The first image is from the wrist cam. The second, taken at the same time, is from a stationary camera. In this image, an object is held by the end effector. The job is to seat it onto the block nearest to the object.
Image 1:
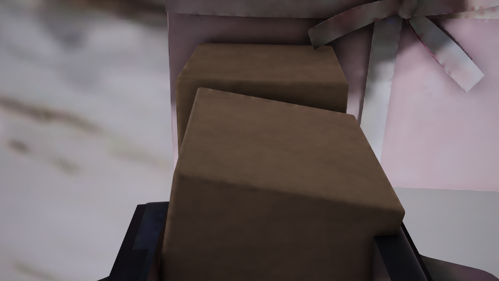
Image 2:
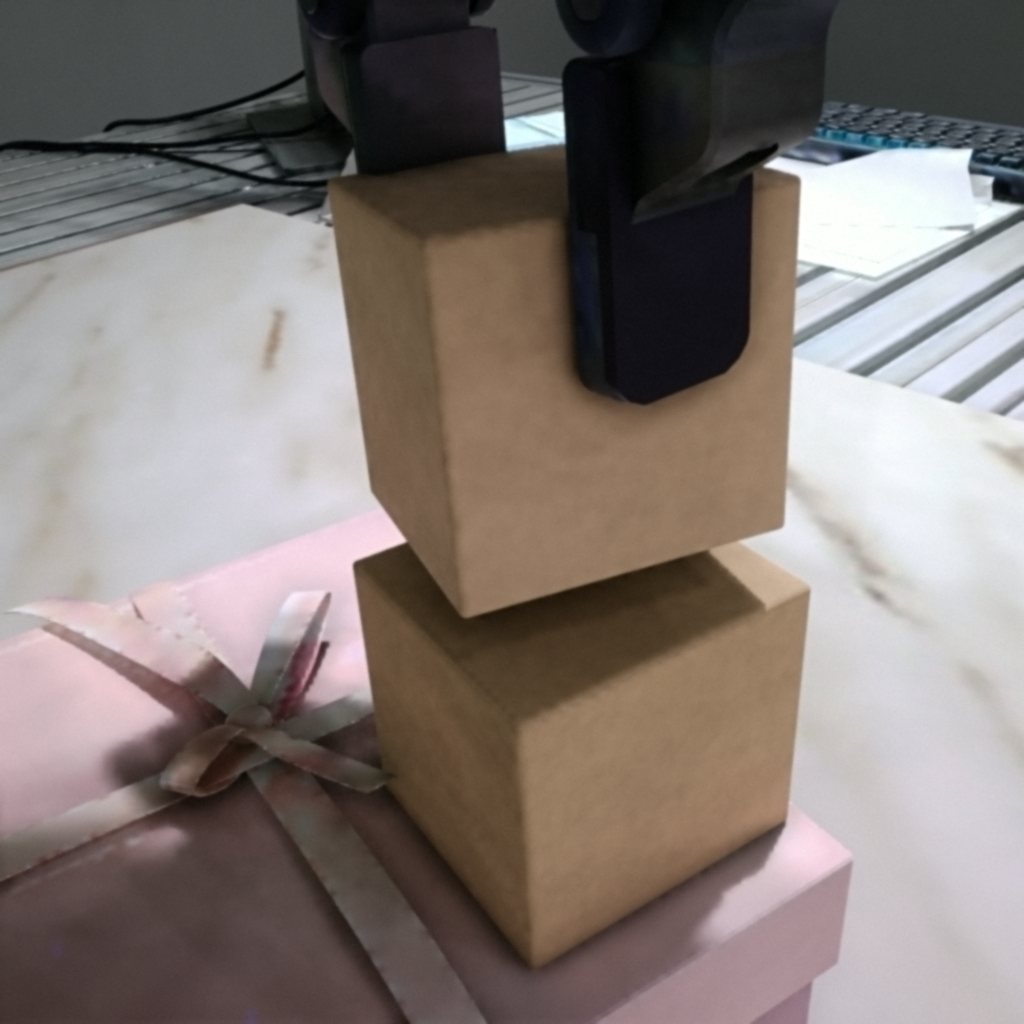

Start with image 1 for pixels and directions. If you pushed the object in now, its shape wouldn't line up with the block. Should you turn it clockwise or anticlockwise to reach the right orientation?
Turn it anticlockwise.
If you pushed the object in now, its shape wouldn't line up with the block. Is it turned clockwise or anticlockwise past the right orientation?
It's turned clockwise past it.
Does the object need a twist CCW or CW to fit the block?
It needs a 10° twist CCW.
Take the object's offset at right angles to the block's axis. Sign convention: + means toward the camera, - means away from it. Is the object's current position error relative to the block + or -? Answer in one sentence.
The error is +.
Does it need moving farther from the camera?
Yes.
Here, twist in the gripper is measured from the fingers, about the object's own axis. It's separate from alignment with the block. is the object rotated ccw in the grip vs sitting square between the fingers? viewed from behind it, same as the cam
no
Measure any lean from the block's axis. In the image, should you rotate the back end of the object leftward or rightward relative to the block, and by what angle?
Leftward, 3°
